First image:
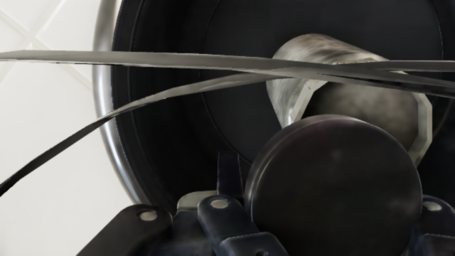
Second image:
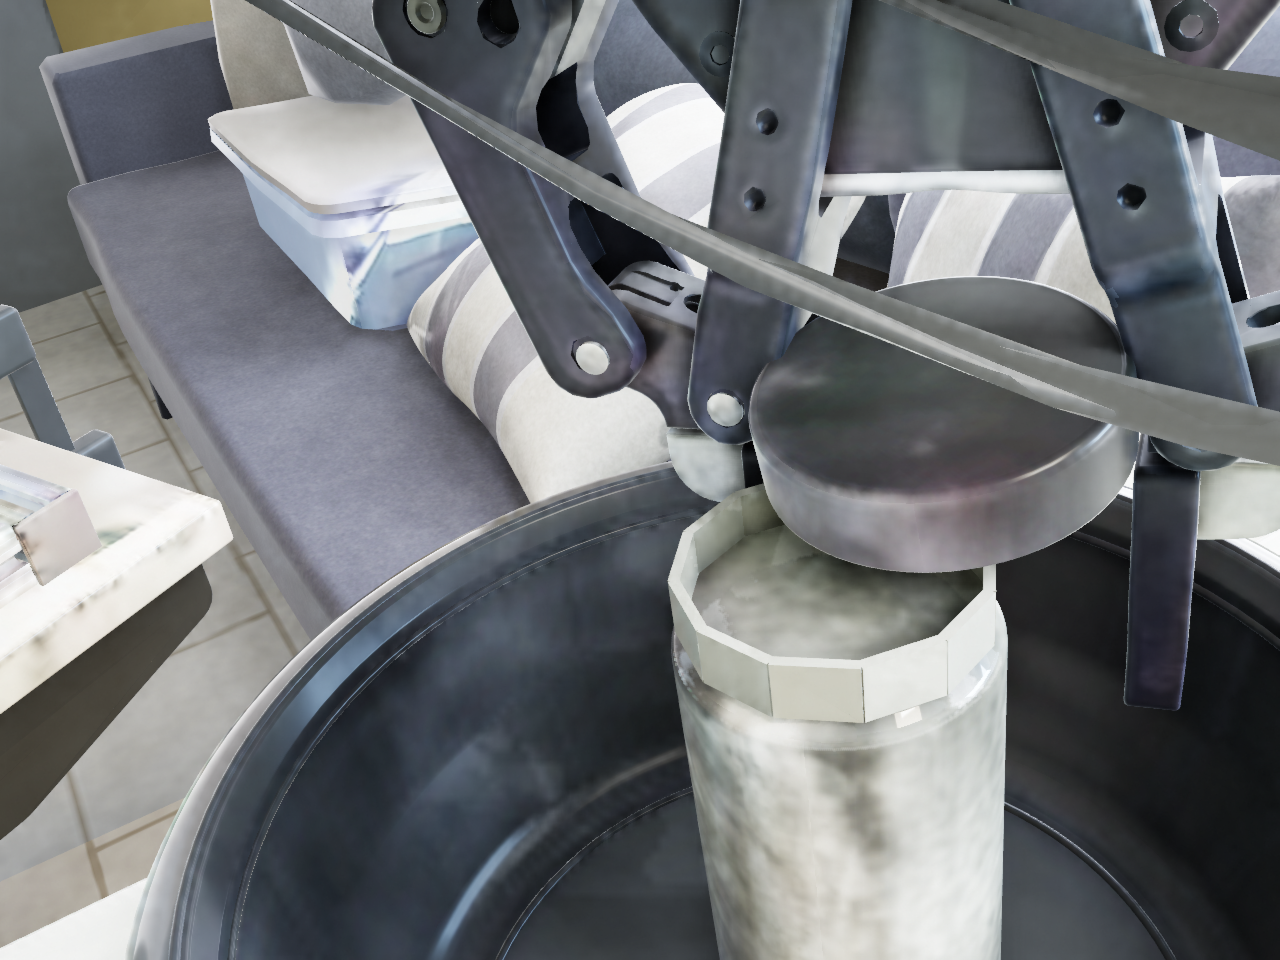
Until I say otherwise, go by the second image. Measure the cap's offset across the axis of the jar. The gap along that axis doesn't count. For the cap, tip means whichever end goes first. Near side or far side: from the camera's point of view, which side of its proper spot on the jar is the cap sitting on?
Far side

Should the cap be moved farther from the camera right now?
No

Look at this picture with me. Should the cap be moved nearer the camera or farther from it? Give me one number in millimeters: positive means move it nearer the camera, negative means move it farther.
+13.8 mm

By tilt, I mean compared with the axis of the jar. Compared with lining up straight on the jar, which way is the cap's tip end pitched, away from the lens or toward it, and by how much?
Away from the lens, 6°

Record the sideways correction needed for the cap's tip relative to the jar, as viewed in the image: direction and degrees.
Left, 7°

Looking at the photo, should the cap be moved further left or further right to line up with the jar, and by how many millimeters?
Further left, 13.8 mm

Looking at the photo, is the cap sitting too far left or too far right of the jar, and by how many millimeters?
Too far right, 13.8 mm
